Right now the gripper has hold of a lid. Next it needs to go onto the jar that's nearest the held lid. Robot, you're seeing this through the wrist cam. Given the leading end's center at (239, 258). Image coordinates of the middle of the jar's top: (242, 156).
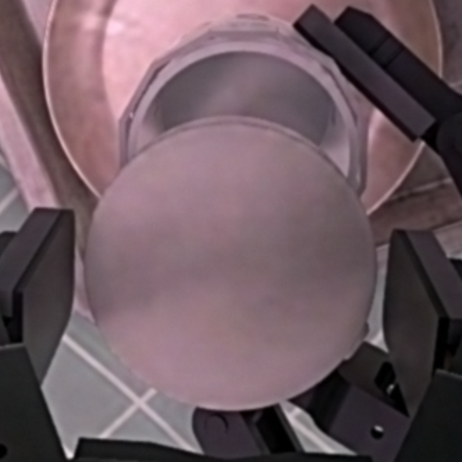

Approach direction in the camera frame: [0.03, -0.21, 0.98]
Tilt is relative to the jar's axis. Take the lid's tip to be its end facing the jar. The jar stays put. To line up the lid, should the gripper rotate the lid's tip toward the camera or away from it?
Rotate the tip 8° toward the camera.
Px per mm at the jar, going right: 5.1
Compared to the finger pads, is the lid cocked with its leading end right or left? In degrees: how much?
0 deg
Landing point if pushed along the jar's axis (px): (239, 244)
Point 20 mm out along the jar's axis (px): (242, 189)
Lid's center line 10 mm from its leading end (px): (239, 273)
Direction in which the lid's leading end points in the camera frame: [0.03, -0.08, 1.00]
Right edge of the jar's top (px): (360, 157)
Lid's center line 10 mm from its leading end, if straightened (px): (239, 280)
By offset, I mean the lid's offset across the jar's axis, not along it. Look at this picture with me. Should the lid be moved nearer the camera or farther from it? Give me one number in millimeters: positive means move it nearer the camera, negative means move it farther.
+18 mm
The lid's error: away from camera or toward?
Away from the camera.
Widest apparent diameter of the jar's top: 232 px
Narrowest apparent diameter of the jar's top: 221 px
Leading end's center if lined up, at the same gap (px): (242, 166)
